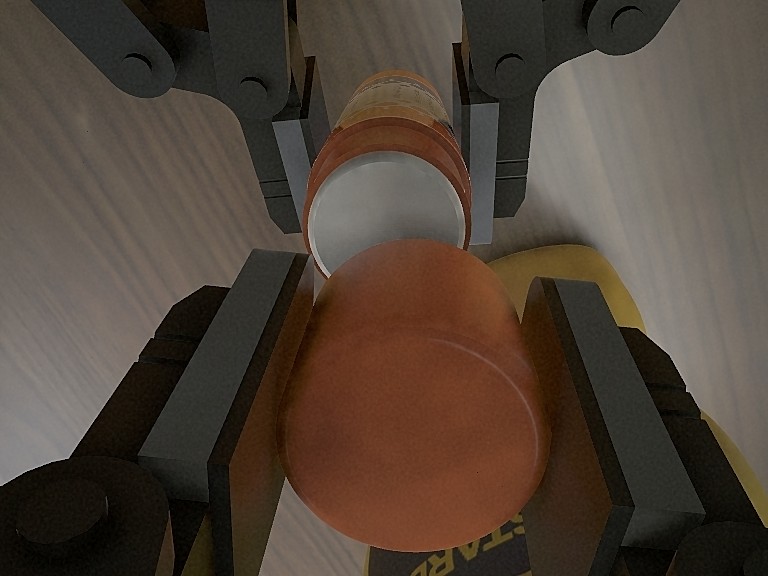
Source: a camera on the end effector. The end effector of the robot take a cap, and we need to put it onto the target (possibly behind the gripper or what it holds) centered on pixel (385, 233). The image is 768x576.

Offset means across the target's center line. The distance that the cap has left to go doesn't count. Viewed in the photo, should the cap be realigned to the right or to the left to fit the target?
Left
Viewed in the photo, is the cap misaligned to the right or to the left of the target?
Right
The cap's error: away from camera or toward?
Away from the camera.
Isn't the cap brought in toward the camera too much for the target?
No
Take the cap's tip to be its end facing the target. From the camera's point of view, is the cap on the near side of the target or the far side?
The far side.
